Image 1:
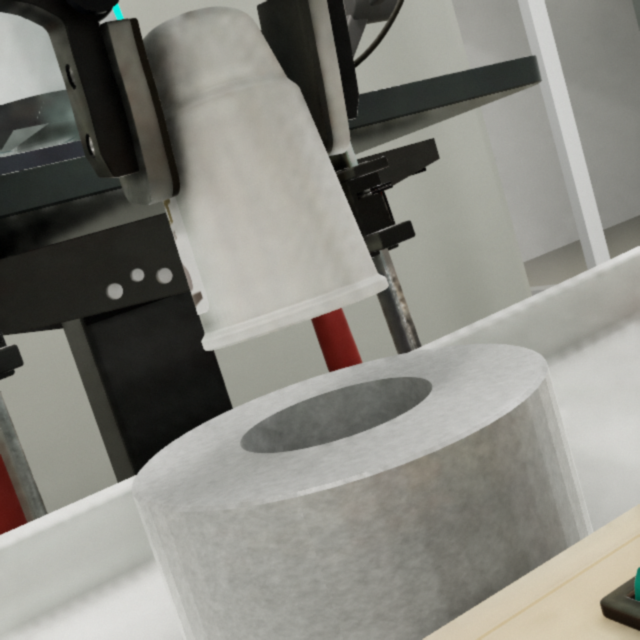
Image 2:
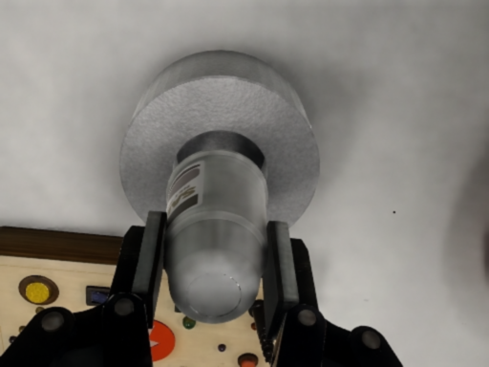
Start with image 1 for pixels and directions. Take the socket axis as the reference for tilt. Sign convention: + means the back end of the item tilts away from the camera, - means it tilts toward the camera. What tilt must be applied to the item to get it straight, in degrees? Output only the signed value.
-4

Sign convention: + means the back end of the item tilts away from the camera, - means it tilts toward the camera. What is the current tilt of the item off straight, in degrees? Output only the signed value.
+4

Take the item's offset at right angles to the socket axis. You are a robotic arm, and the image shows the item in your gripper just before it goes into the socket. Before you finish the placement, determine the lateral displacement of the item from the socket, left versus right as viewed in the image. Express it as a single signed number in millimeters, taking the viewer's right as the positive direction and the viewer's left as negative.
-2 mm

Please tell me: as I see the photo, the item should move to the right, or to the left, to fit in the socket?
To the right

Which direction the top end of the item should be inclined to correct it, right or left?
It should be inclined to the right.

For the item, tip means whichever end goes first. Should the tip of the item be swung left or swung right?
It should be swung left.

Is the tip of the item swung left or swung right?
It's swung right.

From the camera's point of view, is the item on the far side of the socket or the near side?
The far side

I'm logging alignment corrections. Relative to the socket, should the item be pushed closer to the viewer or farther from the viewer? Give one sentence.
It should be pushed closer to the viewer.

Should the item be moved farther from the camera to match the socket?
No
